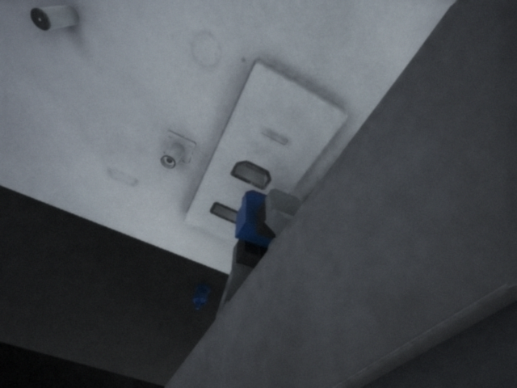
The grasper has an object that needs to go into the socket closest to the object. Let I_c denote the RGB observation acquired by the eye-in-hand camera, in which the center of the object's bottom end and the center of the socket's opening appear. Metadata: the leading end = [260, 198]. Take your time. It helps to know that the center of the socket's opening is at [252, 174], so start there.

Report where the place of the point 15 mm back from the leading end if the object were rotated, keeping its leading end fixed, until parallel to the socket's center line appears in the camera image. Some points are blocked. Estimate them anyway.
[256, 217]
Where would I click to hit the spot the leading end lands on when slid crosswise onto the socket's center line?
[248, 191]
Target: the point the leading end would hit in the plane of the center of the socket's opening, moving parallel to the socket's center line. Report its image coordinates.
[263, 181]
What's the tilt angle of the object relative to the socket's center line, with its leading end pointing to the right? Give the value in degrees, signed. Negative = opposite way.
-7
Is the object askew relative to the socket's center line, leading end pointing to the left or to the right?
Left
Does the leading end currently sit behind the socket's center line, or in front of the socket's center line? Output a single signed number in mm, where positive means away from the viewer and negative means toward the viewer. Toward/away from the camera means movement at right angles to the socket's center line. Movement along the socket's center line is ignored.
3.1
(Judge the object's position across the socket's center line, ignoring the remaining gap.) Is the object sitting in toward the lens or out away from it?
out
